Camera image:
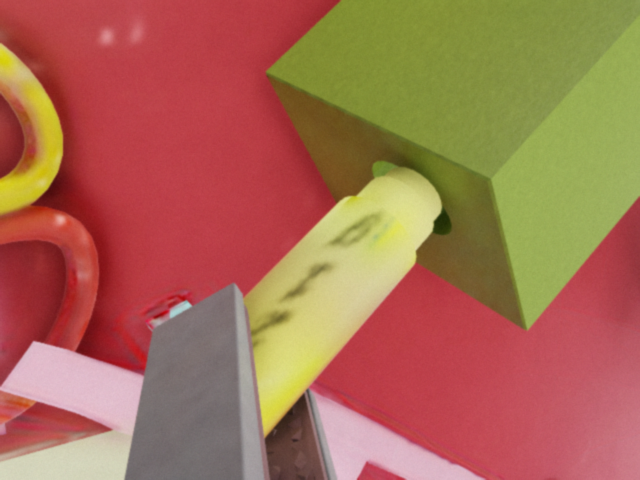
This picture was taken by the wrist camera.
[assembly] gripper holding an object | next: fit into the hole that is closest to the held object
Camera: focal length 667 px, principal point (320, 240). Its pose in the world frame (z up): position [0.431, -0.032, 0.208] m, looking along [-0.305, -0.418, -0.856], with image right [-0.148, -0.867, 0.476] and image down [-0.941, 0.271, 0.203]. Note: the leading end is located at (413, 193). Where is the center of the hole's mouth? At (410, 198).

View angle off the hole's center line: 70°
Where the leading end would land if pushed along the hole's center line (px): (419, 187)

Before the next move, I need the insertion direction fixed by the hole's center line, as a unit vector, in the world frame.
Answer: [0.50, -0.87, 0.00]

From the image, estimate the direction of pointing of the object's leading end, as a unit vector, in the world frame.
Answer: [0.38, -0.90, -0.20]

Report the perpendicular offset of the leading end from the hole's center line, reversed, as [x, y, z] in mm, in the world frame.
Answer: [-5.1, -3.0, -8.5]

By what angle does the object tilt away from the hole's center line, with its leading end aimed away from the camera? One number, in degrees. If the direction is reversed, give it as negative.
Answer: 14

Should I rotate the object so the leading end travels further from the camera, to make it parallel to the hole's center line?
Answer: No

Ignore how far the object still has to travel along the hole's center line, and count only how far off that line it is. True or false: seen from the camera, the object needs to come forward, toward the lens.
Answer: False

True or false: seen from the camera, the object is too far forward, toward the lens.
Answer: True
